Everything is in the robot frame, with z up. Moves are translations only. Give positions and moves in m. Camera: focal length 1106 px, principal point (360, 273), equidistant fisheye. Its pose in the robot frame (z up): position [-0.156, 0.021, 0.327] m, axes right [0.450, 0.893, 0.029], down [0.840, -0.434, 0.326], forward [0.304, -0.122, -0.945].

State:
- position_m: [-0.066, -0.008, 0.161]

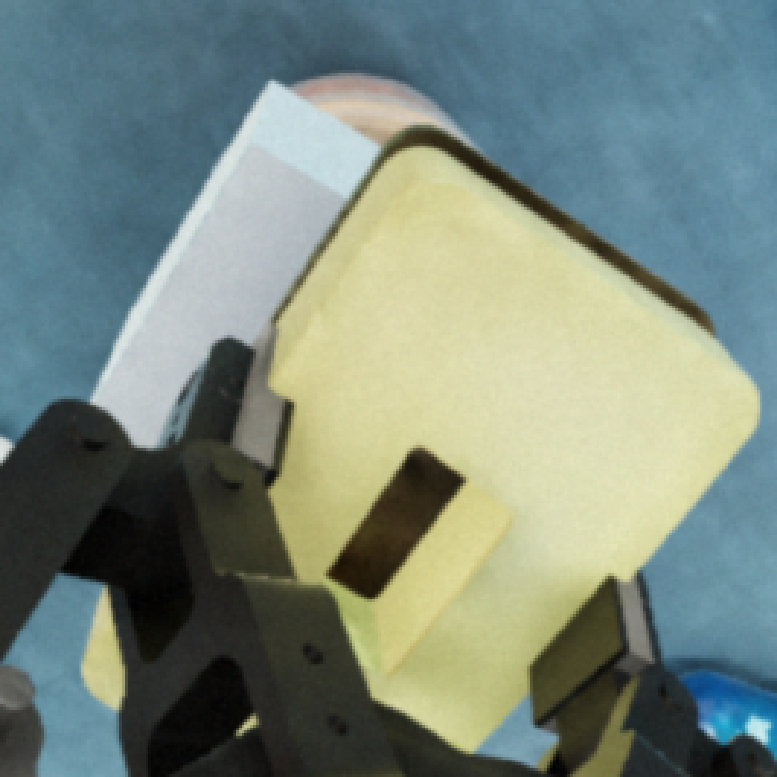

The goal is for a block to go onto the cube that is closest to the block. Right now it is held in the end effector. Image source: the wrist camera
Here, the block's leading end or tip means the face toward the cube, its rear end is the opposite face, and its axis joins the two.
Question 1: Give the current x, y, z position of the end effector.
[-0.066, -0.008, 0.161]
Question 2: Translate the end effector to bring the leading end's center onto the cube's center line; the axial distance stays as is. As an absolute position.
[-0.079, -0.018, 0.161]
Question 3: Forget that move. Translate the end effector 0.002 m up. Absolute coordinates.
[-0.066, -0.008, 0.163]
